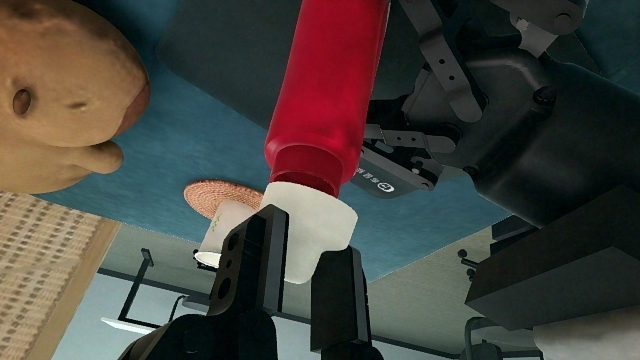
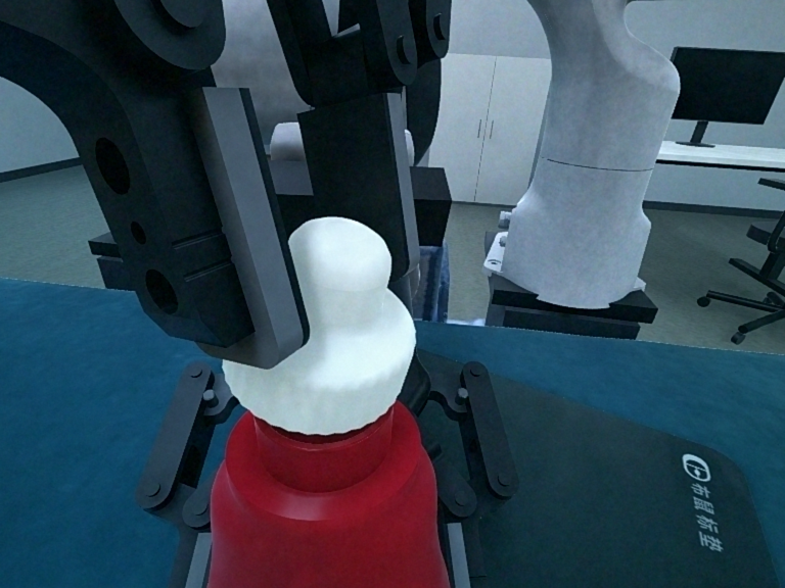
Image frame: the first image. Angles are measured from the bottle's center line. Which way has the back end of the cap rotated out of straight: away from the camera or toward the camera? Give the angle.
Away from the camera, 11.2°

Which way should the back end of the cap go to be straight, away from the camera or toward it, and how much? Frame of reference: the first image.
Toward the camera, 11.2 degrees.

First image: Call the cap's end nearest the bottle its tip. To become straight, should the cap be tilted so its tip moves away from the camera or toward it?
It should be tilted so its tip moves away from the camera.

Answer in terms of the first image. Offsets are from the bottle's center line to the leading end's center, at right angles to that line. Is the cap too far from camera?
No

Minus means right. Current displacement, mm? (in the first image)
-4.6 mm

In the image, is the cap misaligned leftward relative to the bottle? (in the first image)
No

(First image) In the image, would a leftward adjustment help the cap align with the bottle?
Yes

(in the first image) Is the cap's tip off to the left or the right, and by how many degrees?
The right, 7.8°

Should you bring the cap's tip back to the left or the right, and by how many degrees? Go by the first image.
The left, 7.8°

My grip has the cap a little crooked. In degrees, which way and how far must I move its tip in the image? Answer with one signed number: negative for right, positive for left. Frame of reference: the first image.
7.8°
